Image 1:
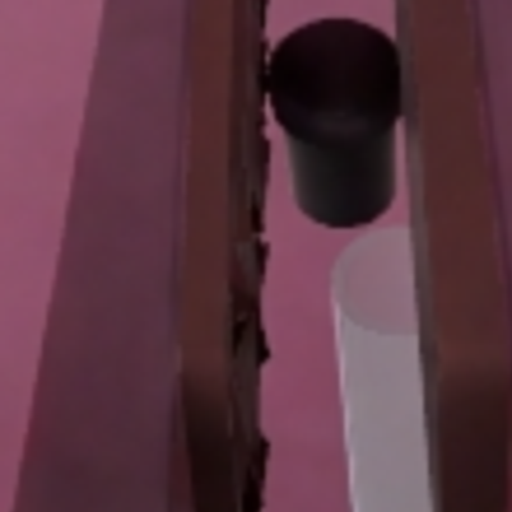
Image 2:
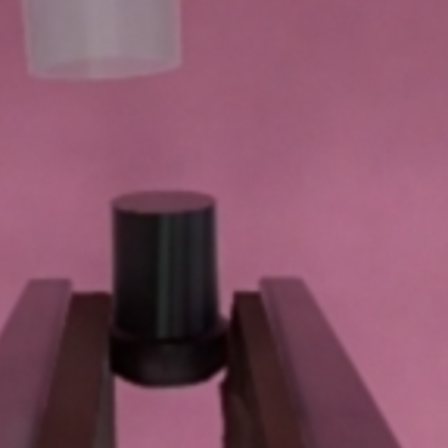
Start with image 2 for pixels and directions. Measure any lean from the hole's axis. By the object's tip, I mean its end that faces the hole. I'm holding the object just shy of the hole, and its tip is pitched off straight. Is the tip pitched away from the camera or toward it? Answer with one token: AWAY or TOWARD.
AWAY

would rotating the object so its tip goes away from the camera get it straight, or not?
no

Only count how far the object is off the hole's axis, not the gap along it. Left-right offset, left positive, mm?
-3.3 mm

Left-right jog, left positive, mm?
3.3 mm

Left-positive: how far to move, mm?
3.3 mm
